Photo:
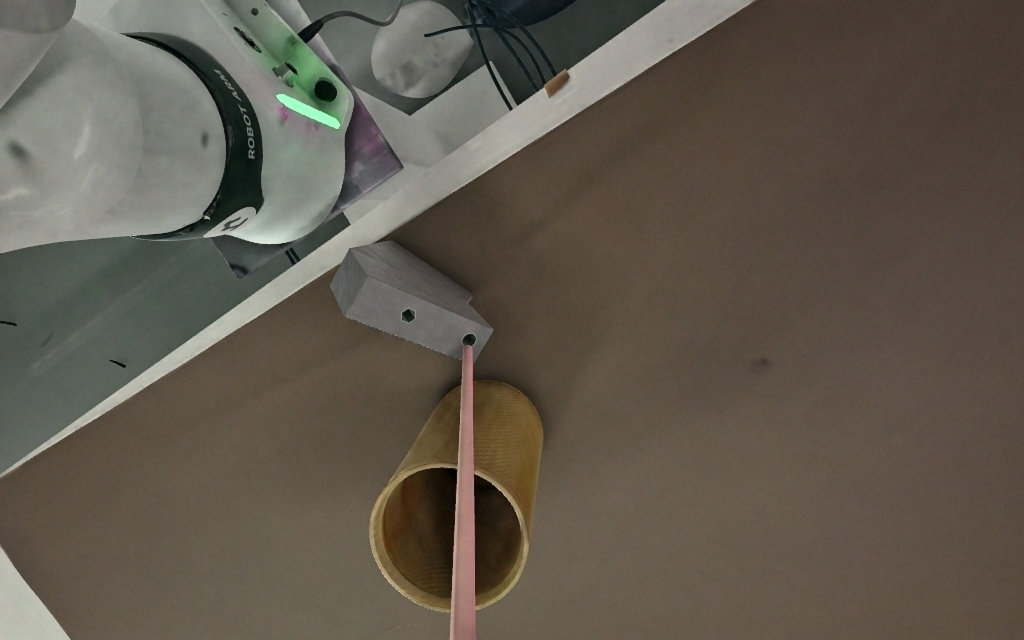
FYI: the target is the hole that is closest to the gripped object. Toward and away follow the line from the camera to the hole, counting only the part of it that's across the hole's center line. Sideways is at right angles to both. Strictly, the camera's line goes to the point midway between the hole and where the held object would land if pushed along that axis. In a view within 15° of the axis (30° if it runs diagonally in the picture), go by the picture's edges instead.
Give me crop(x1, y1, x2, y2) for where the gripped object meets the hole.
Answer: crop(430, 290, 530, 390)
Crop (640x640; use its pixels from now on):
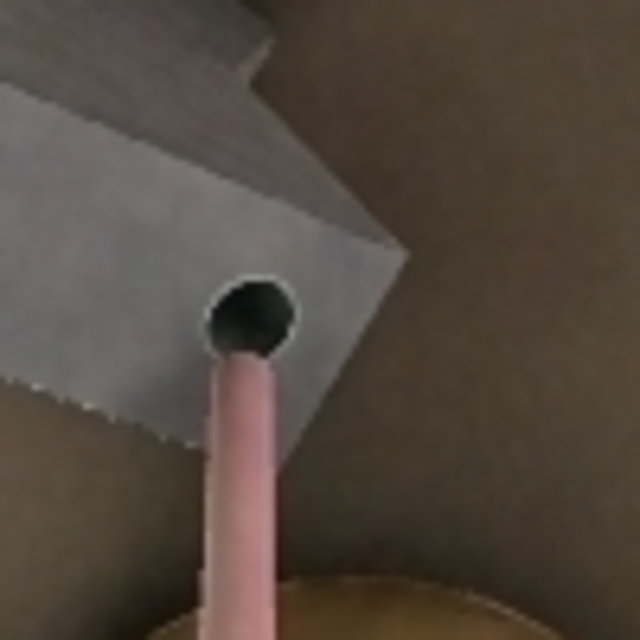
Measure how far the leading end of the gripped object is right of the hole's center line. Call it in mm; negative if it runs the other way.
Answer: -3.3
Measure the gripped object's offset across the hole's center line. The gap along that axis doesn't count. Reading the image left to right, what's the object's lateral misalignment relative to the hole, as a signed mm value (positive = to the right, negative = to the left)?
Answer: -3.3 mm
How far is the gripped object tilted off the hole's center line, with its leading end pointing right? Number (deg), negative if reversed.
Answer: +18.9
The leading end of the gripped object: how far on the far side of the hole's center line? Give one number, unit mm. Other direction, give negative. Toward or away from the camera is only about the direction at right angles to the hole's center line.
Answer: +0.9
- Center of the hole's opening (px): (250, 321)
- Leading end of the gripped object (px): (242, 369)
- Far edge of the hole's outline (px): (275, 351)
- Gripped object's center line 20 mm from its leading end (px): (239, 490)
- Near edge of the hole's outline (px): (225, 292)
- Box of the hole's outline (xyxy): [206, 279, 294, 363]
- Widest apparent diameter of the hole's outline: 94 px
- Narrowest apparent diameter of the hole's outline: 76 px
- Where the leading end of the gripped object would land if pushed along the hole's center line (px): (227, 351)
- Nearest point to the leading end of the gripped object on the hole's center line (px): (265, 339)
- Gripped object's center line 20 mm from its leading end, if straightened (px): (330, 476)
